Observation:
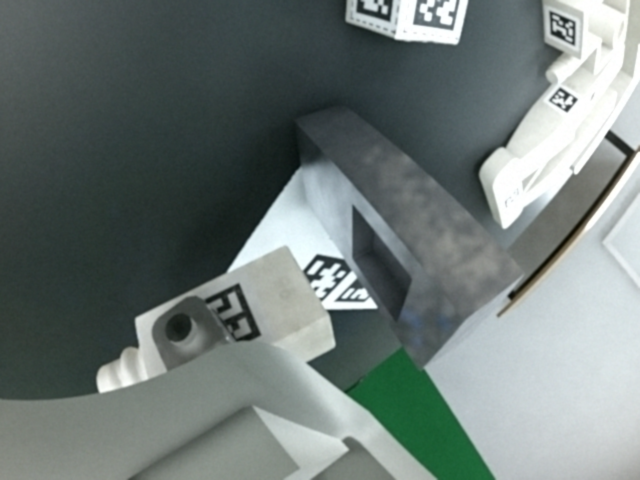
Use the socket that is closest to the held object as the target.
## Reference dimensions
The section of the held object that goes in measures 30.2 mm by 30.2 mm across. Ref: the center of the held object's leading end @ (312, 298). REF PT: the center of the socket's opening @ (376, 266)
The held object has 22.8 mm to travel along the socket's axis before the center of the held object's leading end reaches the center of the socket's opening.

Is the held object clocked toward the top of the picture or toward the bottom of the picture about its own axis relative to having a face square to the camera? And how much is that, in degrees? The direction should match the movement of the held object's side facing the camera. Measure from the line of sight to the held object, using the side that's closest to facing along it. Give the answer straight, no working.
up, 26 degrees

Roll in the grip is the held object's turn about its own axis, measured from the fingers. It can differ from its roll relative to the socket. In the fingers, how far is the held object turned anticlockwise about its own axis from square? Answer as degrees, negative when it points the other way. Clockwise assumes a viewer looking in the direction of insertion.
-2

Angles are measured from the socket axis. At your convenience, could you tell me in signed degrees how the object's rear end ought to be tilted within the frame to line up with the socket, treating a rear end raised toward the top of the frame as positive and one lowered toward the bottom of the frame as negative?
+2°

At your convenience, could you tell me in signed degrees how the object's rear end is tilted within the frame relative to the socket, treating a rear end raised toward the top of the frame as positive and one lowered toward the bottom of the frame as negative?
-2°

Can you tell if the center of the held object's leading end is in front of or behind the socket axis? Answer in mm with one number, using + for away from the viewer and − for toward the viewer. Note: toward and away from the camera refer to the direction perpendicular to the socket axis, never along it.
9
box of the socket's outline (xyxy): [351, 202, 412, 324]
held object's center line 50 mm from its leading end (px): (185, 359)
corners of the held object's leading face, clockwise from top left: (286, 243), (330, 316), (336, 346), (300, 285)
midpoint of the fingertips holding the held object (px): (213, 344)
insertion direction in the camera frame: [0.89, -0.40, 0.21]
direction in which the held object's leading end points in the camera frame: [0.88, -0.43, 0.21]
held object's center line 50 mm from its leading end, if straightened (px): (183, 356)
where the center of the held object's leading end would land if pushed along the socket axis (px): (369, 270)
